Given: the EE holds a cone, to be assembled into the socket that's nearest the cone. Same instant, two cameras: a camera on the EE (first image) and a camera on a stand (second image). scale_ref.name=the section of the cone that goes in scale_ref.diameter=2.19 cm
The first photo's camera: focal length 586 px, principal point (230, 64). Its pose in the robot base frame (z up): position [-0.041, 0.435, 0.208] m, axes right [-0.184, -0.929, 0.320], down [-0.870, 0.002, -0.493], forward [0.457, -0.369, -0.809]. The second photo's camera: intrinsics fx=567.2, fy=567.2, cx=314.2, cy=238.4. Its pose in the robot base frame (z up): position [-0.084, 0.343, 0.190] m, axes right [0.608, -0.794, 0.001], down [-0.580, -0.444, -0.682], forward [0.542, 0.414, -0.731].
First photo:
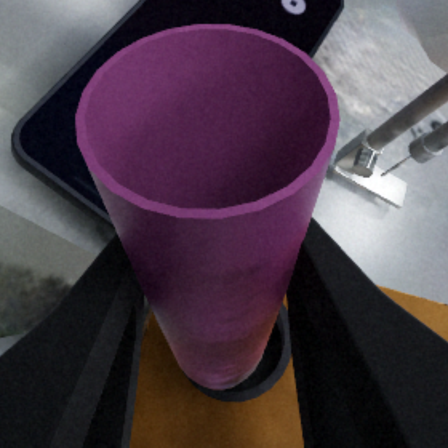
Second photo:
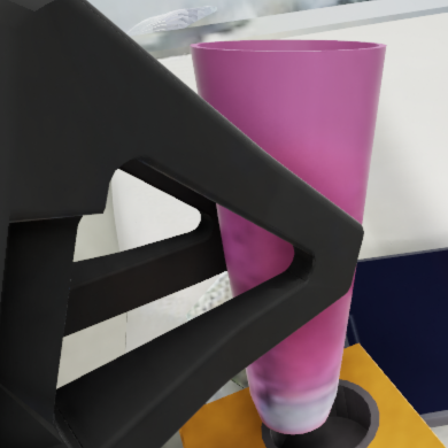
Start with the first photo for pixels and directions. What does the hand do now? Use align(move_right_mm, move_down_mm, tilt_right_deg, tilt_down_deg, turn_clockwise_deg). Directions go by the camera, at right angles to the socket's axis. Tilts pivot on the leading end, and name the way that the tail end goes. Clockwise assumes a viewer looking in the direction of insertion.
align(3.3, -4.7, -1, 10, 0)
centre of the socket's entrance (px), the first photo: (233, 334)
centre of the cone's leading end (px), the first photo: (219, 351)
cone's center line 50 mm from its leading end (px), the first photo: (215, 238)
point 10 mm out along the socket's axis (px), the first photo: (233, 324)
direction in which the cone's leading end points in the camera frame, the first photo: [0.00, 0.74, 0.68]
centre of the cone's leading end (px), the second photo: (294, 410)
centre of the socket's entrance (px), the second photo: (320, 419)
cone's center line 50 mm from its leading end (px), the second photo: (291, 218)
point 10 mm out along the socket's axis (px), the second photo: (314, 389)
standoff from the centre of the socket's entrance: 4.5 mm
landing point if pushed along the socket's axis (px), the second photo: (297, 423)
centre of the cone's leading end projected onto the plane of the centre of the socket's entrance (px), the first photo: (219, 355)
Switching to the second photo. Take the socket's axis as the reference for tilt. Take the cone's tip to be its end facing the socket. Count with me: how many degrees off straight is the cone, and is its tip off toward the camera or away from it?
4 degrees, toward the camera.
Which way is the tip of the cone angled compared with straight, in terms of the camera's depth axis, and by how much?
Toward the camera, 4°
